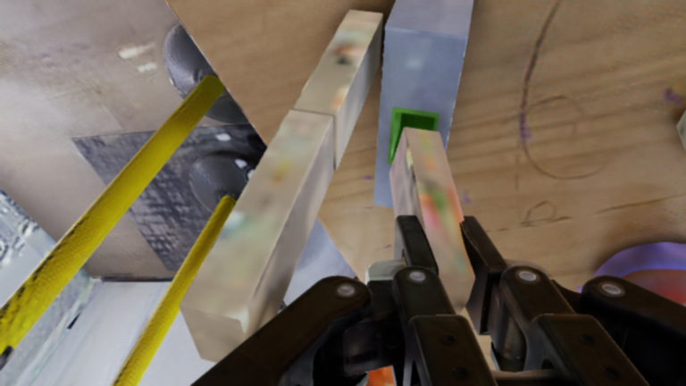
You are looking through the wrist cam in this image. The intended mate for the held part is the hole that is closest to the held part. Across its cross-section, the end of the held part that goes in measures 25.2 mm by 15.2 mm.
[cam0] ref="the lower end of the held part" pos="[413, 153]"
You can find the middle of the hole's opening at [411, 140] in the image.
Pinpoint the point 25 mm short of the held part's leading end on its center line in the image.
[420, 193]
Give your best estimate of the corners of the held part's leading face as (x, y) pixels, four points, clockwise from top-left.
[403, 125], [439, 131], [422, 178], [388, 173]
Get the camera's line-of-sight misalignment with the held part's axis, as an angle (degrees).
38
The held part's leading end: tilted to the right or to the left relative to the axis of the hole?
Left
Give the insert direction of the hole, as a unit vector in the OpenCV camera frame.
[0.24, -0.68, 0.69]
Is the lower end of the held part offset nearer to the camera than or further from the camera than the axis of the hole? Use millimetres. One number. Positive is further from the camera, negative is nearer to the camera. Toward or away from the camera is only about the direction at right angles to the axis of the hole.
1.0
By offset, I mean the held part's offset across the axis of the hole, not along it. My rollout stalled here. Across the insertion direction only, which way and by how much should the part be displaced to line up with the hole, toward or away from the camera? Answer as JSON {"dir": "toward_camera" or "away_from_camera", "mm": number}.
{"dir": "toward_camera", "mm": 1.0}
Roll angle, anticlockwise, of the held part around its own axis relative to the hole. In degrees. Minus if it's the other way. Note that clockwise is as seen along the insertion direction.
-10
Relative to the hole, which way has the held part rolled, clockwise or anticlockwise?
Clockwise
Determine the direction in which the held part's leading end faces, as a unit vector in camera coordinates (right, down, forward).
[0.00, -0.66, 0.75]
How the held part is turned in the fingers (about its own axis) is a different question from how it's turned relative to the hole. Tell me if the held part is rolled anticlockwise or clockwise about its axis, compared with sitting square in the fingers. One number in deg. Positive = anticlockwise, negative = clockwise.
-9
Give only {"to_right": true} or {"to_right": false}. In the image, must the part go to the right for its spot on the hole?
{"to_right": false}
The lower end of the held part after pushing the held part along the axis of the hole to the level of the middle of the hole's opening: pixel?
[415, 142]
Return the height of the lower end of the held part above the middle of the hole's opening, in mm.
7.1
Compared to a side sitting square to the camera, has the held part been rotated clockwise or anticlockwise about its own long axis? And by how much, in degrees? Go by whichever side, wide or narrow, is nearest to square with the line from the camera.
24° clockwise
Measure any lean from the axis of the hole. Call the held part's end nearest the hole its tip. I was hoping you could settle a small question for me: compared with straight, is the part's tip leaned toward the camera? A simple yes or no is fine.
No
